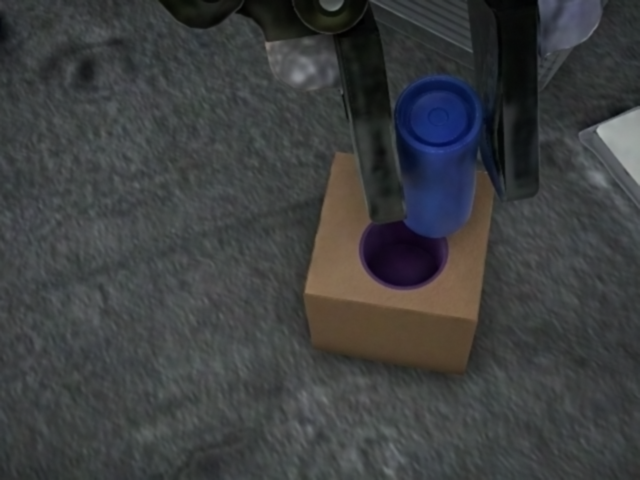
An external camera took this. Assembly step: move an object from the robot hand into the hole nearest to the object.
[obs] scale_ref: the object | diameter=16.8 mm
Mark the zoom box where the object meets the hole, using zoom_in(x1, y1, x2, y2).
zoom_in(250, 0, 580, 330)
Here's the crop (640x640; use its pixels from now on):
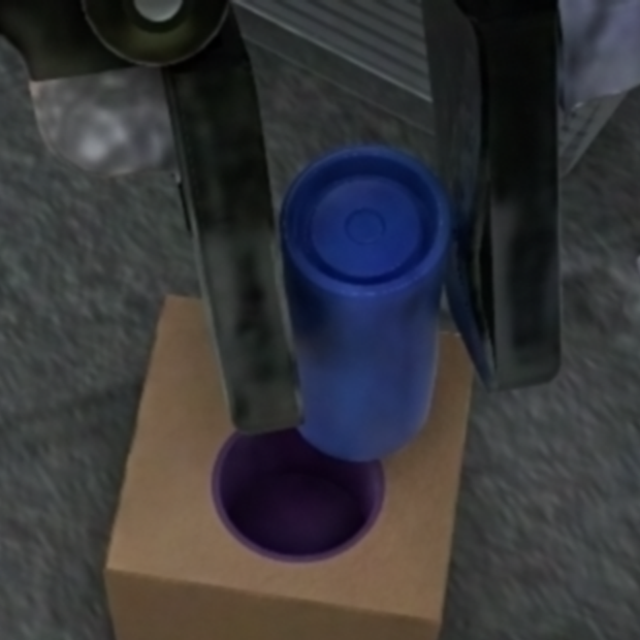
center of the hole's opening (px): (297, 483)
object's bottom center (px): (358, 394)
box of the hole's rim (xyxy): [219, 414, 377, 555]
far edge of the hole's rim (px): (303, 414)
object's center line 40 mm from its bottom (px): (364, 241)
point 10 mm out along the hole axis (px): (299, 446)
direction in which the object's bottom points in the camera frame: [0.10, 0.33, 0.94]
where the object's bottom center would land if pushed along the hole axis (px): (352, 450)
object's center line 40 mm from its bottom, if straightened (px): (380, 193)
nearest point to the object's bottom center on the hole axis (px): (300, 429)
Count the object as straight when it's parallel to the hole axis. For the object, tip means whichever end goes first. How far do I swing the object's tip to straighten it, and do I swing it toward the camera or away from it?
8°, toward the camera
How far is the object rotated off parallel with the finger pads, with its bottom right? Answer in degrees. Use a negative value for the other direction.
+1
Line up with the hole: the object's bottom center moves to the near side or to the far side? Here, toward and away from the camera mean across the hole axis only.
near side
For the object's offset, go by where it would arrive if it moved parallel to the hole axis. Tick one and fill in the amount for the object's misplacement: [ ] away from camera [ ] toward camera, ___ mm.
Away from camera, 5.2 mm
